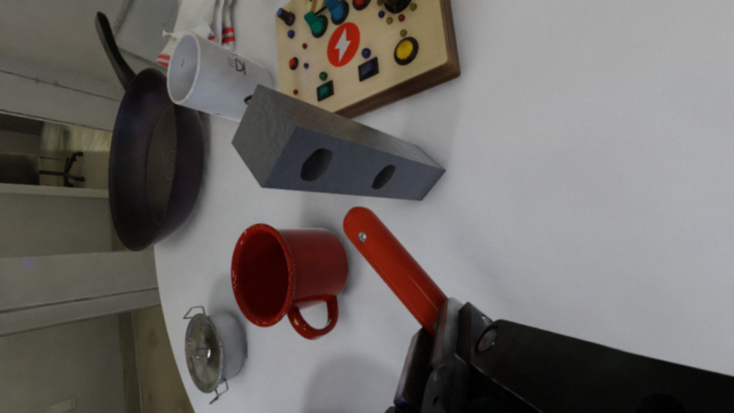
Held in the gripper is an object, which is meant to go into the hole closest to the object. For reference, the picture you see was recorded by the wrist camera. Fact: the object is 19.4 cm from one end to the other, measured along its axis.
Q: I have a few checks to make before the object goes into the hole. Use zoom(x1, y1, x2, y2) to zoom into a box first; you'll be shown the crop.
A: zoom(230, 90, 460, 320)
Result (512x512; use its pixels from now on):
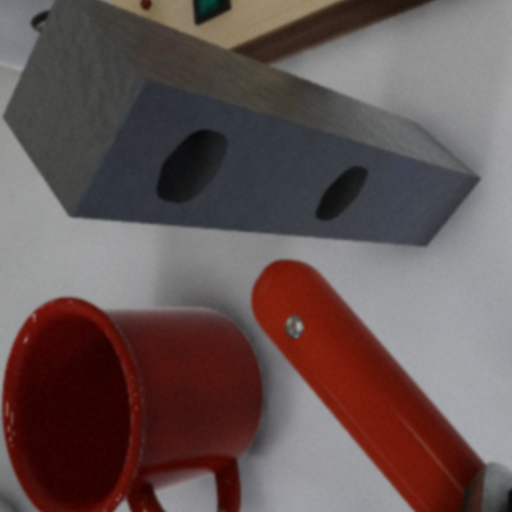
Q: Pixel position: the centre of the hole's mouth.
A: (192, 167)
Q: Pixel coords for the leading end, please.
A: (265, 271)
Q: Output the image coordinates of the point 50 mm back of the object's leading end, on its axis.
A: (414, 443)
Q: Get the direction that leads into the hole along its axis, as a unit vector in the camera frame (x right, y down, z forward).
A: [-0.59, -0.66, 0.46]
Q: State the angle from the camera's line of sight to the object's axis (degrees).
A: 61 deg
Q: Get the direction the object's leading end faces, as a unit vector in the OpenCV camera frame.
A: [-0.60, -0.65, 0.47]
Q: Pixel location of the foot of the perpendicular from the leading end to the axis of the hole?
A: (255, 242)
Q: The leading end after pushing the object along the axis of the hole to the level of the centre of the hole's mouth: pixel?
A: (205, 199)
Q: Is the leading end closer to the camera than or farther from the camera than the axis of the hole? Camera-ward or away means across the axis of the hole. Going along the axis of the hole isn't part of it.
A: farther
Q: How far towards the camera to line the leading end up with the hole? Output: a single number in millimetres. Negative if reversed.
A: 12.5
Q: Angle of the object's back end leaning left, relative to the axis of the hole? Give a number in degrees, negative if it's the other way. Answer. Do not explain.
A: -1
